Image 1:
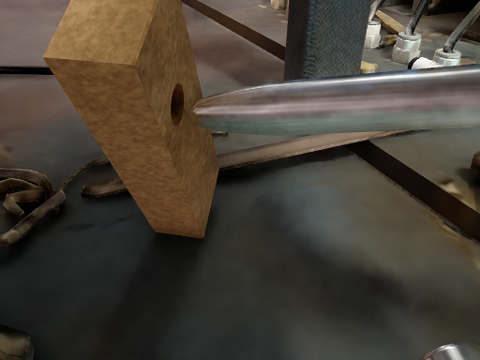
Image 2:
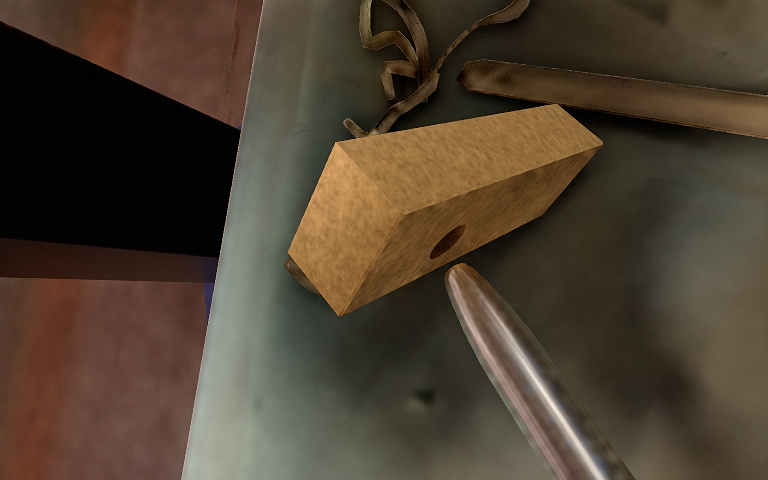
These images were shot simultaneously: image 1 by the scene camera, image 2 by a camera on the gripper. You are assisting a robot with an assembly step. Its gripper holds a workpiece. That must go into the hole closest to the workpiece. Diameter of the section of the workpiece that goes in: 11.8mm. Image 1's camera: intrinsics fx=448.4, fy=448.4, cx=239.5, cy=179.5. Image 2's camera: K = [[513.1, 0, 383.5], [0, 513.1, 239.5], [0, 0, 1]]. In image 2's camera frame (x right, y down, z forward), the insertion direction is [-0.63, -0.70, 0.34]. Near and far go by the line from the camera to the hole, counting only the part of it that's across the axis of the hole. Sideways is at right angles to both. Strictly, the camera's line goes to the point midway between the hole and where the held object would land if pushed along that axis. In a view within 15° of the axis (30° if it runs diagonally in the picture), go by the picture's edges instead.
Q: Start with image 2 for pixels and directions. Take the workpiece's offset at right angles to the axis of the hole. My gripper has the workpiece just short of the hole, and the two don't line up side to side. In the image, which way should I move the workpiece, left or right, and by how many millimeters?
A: Right, 4 mm
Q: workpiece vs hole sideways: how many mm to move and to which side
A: 4 mm, right
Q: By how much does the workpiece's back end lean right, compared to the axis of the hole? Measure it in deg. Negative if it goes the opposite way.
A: -9
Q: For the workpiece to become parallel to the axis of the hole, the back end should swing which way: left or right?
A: Right
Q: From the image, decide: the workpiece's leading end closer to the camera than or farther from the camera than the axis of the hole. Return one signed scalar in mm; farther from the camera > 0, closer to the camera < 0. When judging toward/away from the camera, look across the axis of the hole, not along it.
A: 1
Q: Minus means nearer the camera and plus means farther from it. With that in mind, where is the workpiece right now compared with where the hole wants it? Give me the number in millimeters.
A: +1 mm
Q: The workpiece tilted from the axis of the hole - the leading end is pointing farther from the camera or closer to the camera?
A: Farther
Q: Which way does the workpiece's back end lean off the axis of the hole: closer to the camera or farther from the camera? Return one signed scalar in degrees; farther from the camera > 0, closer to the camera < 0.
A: -11
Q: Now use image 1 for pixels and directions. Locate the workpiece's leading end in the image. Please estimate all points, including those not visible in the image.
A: [194, 114]
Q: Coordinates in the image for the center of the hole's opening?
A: [177, 105]
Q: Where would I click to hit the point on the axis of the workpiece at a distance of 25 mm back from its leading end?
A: [277, 109]
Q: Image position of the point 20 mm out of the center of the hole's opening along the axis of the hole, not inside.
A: [243, 111]
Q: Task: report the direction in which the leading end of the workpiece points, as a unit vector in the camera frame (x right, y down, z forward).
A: [-0.93, 0.00, 0.37]
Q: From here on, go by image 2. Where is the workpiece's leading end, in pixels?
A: [454, 269]
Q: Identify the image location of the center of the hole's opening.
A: [447, 242]
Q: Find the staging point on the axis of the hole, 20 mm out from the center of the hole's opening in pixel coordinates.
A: [501, 297]
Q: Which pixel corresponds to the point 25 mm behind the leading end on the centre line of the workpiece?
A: [507, 351]
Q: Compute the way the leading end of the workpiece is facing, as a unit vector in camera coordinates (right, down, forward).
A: [-0.44, -0.75, 0.50]
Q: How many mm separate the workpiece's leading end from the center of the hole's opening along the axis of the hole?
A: 6 mm
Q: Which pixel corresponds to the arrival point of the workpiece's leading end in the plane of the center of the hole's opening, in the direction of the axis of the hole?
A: [438, 252]
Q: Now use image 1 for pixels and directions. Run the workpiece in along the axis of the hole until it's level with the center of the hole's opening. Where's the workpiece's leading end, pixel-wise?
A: [173, 112]
